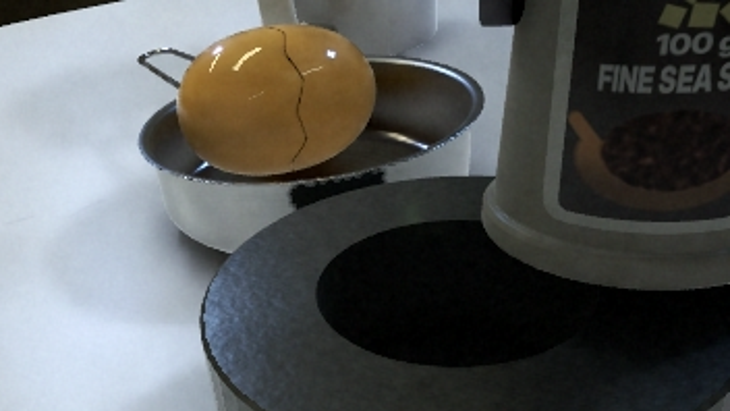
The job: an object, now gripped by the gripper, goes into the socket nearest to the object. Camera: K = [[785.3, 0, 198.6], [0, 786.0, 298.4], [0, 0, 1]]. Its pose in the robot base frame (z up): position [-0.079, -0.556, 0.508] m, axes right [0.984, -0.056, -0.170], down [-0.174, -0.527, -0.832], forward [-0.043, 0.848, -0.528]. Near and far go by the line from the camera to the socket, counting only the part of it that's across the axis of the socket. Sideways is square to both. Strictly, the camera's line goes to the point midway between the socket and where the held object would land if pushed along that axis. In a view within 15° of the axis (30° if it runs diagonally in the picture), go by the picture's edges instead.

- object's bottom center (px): (625, 226)
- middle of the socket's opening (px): (450, 283)
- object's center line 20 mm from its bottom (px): (643, 110)
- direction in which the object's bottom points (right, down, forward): [0.12, 0.86, 0.49]
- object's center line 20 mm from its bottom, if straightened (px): (640, 113)
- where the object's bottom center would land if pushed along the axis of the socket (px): (621, 255)

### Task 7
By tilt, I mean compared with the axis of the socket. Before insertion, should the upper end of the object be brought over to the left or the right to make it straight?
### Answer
left

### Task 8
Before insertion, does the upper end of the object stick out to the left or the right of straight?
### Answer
right

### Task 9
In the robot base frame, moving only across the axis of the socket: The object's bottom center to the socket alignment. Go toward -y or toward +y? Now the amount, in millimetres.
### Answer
0 mm

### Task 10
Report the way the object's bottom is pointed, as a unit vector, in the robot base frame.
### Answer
[-0.05, -0.04, -1.00]

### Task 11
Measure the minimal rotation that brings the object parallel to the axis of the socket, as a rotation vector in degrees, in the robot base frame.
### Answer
[3, -3, 0]

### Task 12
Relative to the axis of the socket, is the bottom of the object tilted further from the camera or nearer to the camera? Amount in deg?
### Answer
nearer, 4 degrees

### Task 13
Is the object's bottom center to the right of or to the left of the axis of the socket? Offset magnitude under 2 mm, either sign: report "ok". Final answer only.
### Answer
right

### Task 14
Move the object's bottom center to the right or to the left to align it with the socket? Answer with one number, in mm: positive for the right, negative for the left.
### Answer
-27

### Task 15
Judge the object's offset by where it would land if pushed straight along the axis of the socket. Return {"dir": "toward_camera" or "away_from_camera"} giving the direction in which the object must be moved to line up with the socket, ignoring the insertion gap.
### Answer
{"dir": "toward_camera"}

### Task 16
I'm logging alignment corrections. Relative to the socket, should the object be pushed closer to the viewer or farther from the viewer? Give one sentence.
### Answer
It should be pushed closer to the viewer.

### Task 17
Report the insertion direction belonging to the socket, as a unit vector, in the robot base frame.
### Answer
[0.00, 0.00, -1.00]
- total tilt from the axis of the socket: 4 degrees
